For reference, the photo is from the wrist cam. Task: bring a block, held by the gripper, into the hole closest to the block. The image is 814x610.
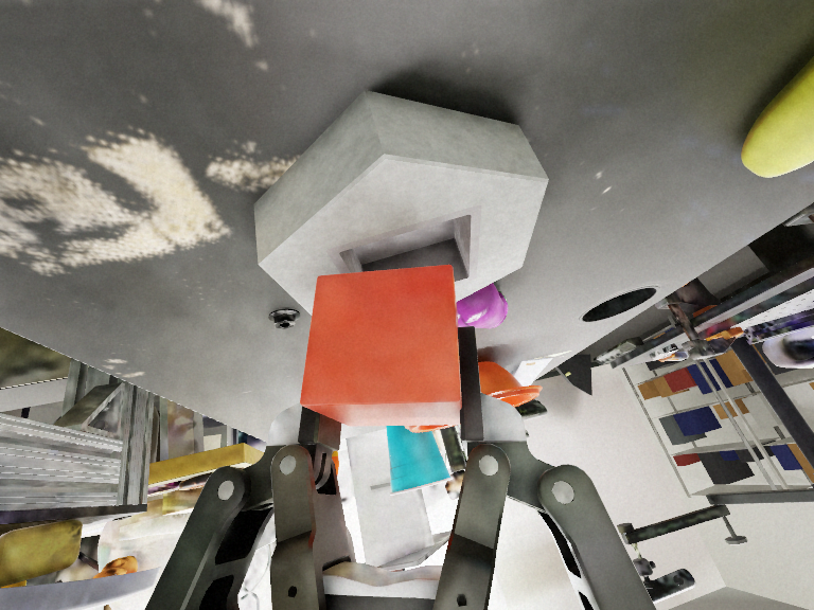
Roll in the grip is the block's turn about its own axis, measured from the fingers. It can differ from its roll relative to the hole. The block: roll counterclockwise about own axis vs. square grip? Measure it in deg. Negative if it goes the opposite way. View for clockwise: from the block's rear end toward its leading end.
0
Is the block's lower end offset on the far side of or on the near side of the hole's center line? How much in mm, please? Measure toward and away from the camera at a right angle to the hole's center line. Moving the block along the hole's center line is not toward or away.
2.5 mm to the near side
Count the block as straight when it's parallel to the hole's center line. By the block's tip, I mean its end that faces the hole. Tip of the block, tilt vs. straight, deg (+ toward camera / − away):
-2°
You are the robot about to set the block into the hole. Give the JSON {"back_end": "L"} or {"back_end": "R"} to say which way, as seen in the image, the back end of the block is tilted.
{"back_end": "L"}
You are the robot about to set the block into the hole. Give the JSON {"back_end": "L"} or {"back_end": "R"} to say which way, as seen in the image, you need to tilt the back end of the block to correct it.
{"back_end": "R"}
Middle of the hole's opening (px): (413, 266)
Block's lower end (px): (395, 299)
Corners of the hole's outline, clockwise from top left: (338, 252), (471, 213), (469, 277), (370, 305)
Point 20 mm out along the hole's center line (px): (425, 309)
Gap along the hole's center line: 13.8 mm
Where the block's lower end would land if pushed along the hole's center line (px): (388, 270)
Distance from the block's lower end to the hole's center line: 10.6 mm
